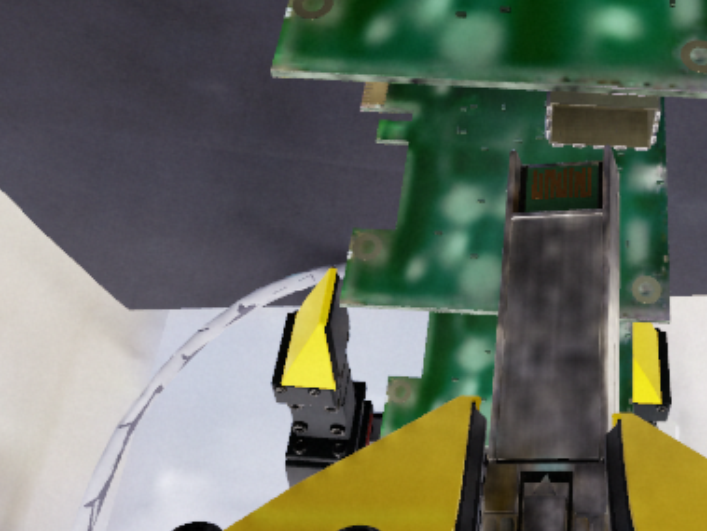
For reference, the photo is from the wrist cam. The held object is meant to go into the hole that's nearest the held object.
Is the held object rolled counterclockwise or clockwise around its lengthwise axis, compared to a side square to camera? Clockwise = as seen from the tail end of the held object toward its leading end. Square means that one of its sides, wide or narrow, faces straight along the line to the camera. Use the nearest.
Counterclockwise
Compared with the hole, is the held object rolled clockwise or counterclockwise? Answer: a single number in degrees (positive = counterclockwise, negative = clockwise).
12
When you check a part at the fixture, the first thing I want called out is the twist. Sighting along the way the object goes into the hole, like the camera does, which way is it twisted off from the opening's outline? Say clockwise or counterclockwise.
counterclockwise
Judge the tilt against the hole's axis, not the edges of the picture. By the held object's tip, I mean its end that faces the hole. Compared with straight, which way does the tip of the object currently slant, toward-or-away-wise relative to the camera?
Toward the camera
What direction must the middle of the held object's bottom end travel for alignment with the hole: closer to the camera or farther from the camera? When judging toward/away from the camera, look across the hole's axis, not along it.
Farther
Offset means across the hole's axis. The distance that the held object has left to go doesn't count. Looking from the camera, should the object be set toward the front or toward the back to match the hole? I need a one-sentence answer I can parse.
It should be set toward the back.
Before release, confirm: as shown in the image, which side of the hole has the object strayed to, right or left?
Left
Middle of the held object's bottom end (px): (565, 157)
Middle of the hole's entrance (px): (601, 126)
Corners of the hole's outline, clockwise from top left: (552, 103), (655, 109), (648, 147), (550, 142)
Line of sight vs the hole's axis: 57°
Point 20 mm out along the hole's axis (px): (599, 258)
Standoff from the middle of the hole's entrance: 6 mm
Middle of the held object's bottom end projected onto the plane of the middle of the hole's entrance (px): (567, 118)
